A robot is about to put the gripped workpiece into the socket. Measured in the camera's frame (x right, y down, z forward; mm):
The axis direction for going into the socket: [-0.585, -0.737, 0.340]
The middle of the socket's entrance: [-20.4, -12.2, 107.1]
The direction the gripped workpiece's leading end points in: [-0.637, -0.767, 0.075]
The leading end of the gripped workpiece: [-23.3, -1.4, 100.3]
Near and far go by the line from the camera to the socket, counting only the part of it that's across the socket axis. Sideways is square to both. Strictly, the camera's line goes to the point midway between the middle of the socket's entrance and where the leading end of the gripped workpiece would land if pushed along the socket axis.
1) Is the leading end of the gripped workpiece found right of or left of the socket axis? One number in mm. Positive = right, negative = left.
-9
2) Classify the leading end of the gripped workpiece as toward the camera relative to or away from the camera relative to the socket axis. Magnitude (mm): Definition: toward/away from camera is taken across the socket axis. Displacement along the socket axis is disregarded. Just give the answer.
Toward, 3 mm
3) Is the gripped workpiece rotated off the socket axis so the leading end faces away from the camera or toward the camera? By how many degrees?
Toward, 15 degrees
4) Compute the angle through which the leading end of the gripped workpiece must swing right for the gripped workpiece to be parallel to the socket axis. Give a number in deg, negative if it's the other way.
3
